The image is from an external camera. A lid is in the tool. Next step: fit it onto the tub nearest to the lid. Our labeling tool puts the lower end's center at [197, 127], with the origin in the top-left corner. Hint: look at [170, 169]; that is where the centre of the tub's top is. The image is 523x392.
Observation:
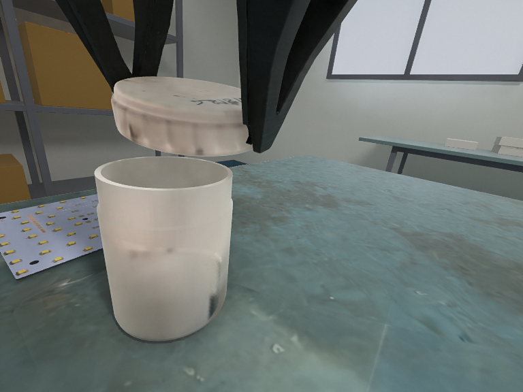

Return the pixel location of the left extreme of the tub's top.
[96, 167]

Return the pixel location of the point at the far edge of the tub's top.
[172, 156]

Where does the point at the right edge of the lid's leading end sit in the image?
[262, 132]

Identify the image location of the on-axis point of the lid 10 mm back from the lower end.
[197, 104]

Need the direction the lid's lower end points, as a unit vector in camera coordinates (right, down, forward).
[-0.16, 0.83, 0.54]

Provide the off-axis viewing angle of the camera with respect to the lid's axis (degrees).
72

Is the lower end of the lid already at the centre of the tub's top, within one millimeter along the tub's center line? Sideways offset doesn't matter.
No

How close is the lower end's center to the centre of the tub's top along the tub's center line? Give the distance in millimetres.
17.2 mm

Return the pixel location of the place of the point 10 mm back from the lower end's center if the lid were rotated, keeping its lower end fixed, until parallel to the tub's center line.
[197, 104]

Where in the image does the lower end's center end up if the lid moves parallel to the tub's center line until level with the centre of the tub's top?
[196, 165]

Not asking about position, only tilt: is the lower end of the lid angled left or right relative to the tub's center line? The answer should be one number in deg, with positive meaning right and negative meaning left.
1

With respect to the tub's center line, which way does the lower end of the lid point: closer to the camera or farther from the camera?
Farther

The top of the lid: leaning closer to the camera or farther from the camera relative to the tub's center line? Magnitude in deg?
13° closer

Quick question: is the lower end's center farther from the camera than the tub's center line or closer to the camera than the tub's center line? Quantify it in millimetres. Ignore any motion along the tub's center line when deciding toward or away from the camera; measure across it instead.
9.2 mm farther

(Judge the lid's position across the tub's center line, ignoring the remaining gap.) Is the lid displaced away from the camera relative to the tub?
Yes
